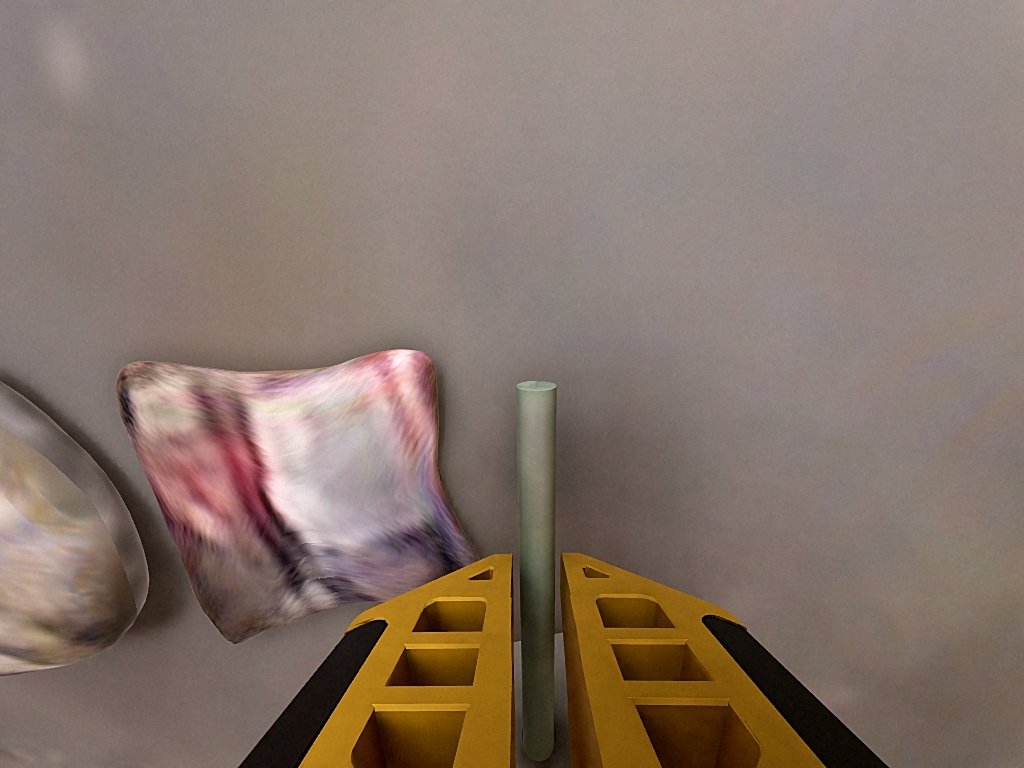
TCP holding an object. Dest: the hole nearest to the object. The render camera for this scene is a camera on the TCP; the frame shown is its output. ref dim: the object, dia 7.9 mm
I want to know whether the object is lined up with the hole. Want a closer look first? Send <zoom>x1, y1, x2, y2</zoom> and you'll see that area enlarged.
<zoom>450, 628, 590, 768</zoom>
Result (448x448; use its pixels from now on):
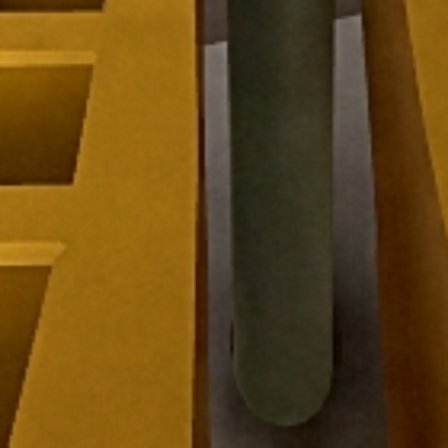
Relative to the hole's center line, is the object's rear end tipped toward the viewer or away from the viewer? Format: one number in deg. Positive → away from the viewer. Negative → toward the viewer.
5
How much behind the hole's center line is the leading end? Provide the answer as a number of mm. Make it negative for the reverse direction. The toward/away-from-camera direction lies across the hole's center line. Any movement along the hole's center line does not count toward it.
-3.7
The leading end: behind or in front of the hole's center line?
In front
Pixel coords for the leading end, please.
(282, 366)
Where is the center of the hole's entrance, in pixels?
(286, 338)
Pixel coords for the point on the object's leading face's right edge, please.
(332, 368)
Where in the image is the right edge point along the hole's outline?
(343, 340)
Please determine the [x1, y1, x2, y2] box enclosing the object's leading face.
[233, 311, 332, 426]
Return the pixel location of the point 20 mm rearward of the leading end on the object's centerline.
(281, 178)
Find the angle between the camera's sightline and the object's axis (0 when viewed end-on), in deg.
32
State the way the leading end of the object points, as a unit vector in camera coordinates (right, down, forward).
[0.02, 0.97, 0.25]
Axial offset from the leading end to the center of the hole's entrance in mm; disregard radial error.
3.4 mm
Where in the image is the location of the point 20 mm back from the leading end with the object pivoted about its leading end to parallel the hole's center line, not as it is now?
(279, 201)
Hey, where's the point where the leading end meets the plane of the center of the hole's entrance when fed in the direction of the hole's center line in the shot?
(283, 392)
